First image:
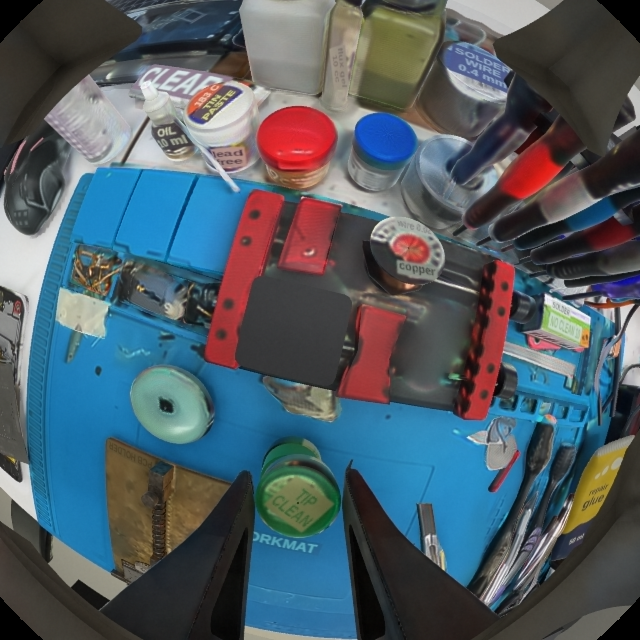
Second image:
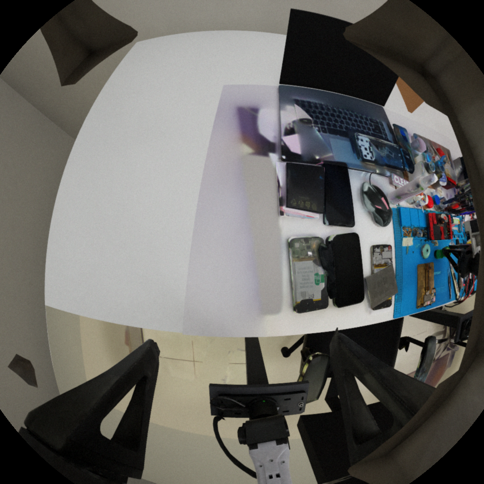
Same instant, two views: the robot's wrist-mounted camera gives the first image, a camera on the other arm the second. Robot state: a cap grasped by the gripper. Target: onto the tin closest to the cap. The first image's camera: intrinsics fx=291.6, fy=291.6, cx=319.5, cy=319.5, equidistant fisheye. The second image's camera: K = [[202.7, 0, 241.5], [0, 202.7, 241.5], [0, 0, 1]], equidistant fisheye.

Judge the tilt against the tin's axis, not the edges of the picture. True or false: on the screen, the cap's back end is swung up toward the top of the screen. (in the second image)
True
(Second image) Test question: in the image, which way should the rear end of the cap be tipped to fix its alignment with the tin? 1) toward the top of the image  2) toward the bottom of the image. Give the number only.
2
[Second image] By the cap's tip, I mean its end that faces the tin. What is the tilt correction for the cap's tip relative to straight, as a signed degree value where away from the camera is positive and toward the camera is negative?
-3.1°
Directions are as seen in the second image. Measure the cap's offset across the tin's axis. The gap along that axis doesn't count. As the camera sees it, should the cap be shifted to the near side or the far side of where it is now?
the near side
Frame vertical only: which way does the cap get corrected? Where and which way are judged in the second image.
Toward the bottom
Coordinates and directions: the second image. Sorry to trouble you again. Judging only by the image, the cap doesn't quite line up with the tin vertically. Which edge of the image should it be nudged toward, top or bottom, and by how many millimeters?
Bottom, 3 mm
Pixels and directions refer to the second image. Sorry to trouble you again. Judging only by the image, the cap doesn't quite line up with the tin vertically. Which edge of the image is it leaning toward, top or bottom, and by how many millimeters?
Top, 3 mm
